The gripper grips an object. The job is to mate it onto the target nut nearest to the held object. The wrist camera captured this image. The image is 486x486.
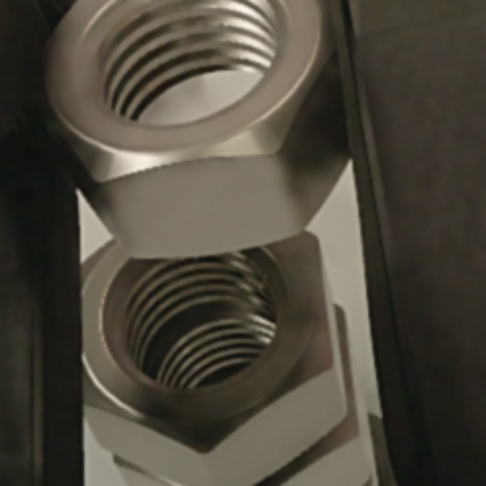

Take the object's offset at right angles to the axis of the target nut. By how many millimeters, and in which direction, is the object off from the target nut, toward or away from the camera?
4 mm away from the camera

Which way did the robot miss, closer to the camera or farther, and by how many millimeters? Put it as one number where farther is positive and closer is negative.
+4 mm

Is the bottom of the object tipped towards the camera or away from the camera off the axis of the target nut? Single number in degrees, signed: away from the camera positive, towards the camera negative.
-4

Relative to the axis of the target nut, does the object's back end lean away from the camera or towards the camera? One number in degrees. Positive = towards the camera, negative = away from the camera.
-4

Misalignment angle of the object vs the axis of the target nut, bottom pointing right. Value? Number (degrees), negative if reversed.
1
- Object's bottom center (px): (216, 143)
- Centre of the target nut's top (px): (192, 305)
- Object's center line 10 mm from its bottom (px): (187, 61)
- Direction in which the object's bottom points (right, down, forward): [0.28, 0.69, 0.67]
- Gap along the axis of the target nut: 16 mm
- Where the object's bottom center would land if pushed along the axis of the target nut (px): (250, 250)
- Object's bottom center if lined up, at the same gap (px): (151, 201)
